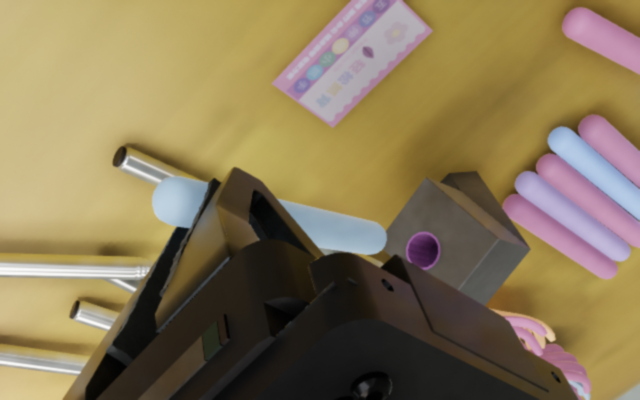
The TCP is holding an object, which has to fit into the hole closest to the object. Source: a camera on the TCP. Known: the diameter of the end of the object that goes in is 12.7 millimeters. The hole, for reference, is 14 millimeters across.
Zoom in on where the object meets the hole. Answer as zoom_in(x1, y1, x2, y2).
zoom_in(300, 150, 490, 340)
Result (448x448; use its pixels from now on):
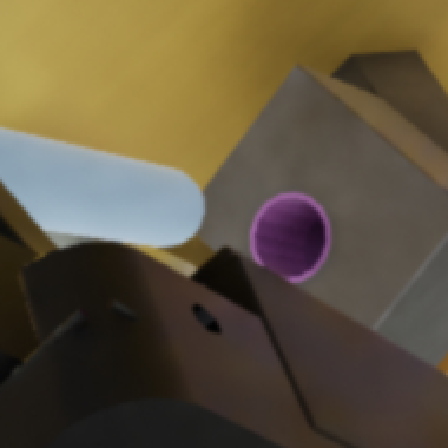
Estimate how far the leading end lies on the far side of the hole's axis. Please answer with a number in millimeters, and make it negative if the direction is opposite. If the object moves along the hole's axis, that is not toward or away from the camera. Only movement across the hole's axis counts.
2
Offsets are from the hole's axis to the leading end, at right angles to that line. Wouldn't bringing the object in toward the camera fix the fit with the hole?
Yes
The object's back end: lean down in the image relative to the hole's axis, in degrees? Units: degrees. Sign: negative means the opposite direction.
1
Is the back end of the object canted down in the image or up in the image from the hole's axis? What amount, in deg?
Down, 1°
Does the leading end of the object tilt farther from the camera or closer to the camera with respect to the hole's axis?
Farther
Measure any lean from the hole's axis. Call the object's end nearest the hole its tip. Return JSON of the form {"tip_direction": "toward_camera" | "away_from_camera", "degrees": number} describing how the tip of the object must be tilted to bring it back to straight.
{"tip_direction": "toward_camera", "degrees": 3}
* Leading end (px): [175, 209]
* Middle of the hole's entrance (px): [289, 237]
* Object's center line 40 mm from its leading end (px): [33, 182]
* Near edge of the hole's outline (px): [325, 246]
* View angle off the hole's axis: 29°
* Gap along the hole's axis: 34 mm
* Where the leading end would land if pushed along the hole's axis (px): [278, 234]
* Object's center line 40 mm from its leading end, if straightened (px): [23, 172]
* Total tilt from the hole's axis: 3°
